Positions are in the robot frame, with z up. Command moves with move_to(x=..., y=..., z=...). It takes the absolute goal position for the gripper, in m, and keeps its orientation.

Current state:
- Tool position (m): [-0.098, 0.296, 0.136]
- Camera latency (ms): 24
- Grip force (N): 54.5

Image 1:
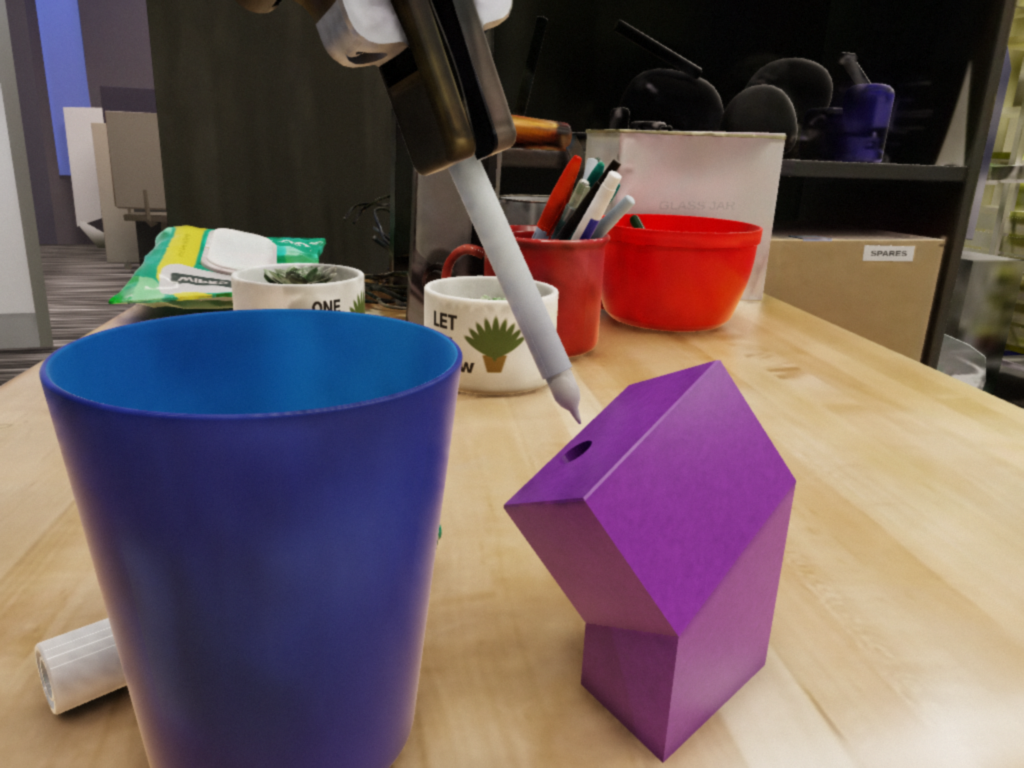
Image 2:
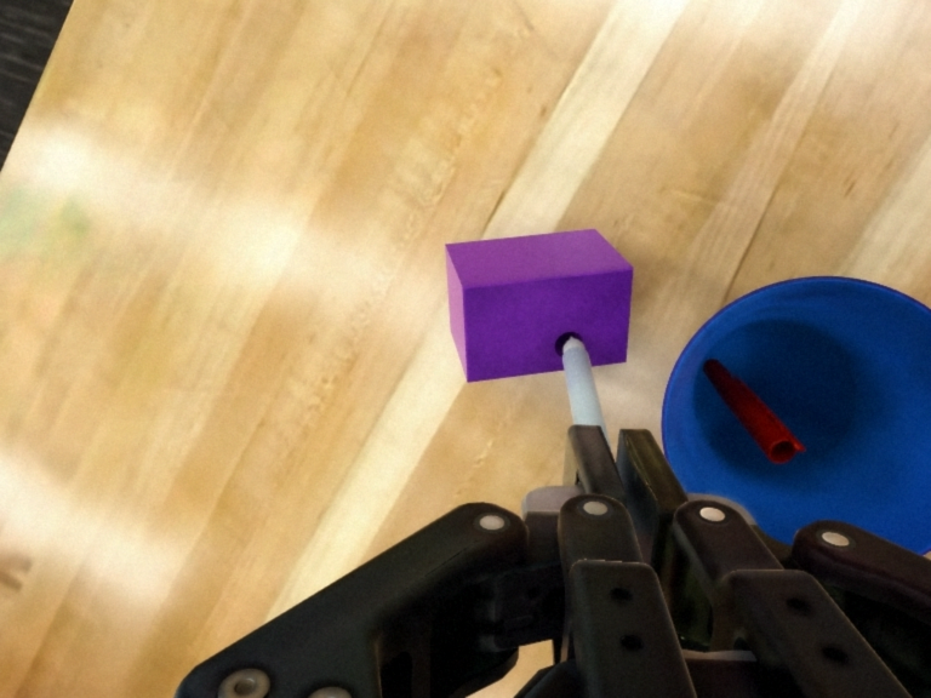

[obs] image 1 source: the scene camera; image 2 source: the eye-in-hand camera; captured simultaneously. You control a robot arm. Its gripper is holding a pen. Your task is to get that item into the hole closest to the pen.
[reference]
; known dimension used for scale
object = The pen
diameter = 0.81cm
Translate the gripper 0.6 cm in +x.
move_to(x=-0.092, y=0.296, z=0.136)
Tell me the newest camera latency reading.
24 ms
